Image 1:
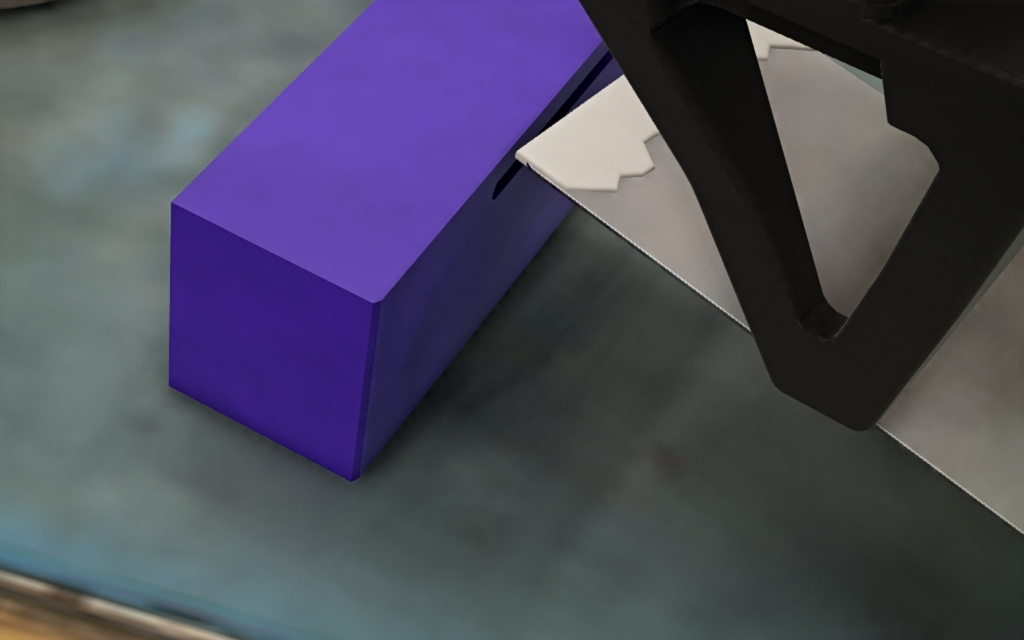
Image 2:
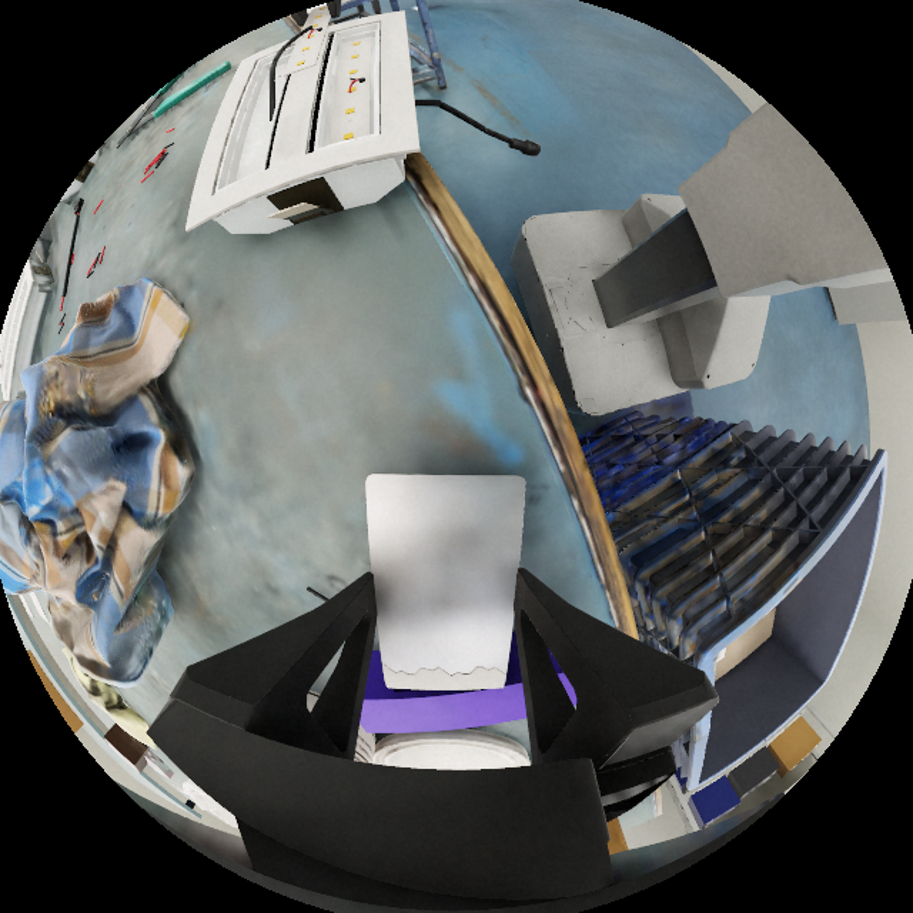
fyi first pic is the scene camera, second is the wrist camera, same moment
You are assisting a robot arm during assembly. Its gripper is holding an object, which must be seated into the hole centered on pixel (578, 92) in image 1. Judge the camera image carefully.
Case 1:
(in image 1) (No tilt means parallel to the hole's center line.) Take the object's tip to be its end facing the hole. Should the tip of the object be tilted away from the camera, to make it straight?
No
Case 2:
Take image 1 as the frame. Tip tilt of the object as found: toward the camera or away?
As found, the tip is tilted 8° away from the camera.
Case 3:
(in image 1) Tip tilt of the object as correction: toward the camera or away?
As correction, the tip should be tilted 8° toward the camera.
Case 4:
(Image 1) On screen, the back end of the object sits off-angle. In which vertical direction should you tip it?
Up
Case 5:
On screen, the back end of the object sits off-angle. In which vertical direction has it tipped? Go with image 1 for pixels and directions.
Down
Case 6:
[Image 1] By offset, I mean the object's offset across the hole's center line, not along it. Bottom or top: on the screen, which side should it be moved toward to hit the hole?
bottom
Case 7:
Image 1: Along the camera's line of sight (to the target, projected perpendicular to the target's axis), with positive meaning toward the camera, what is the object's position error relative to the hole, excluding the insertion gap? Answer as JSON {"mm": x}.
{"mm": 5.5}
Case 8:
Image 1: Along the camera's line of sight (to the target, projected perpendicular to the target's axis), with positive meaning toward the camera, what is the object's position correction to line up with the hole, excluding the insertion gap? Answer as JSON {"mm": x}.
{"mm": -5.5}
